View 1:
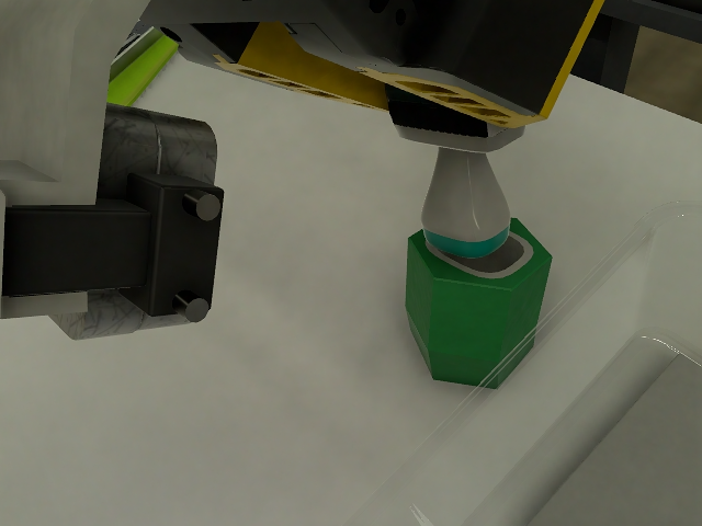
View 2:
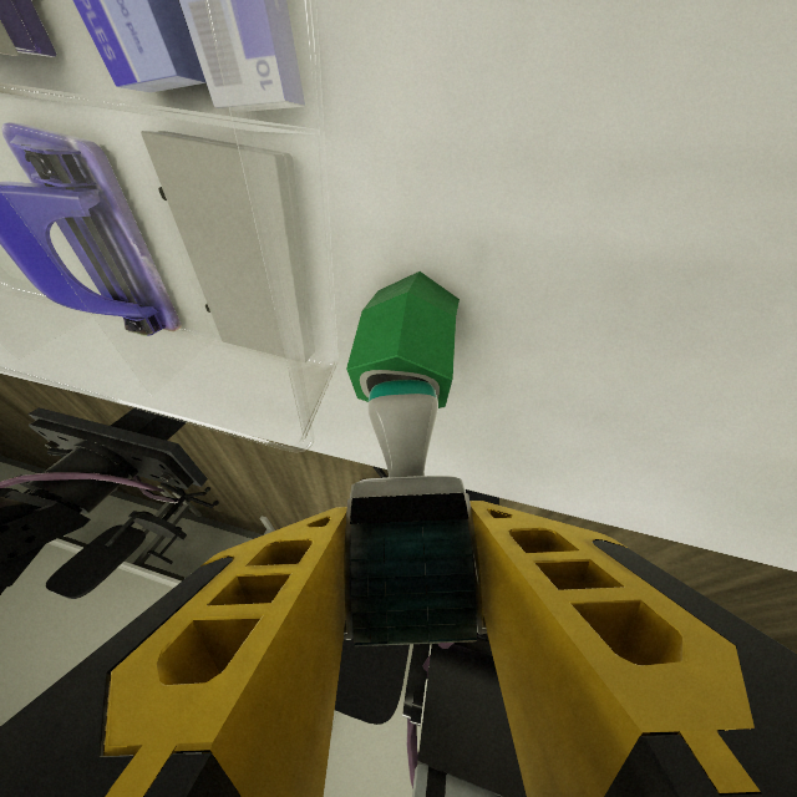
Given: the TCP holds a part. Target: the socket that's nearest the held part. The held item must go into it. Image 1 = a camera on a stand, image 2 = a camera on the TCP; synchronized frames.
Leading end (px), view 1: (466, 245)
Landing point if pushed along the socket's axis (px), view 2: (402, 384)
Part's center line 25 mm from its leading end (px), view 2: (405, 447)

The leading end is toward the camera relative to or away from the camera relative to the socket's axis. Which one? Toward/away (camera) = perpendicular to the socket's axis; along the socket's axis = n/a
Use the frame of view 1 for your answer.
Toward

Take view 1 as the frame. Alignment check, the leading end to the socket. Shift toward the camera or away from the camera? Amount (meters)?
0.0036 m away

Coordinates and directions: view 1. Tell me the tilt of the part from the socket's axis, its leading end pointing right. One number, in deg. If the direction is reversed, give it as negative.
9

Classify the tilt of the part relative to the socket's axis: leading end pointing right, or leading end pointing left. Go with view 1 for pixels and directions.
Right

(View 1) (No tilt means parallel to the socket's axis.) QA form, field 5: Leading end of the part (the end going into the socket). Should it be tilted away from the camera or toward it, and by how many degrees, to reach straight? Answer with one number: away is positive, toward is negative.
5°

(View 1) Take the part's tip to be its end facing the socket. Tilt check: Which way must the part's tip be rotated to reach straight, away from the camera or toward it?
The tip must be rotated 5° away from the camera.
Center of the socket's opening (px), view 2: (399, 390)
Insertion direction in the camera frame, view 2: [0.13, -0.88, 0.46]
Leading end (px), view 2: (401, 389)
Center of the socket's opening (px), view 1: (478, 245)
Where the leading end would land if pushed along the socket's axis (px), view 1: (465, 250)
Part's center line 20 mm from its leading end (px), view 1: (463, 190)
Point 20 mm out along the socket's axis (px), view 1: (485, 195)
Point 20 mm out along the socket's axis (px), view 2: (392, 433)
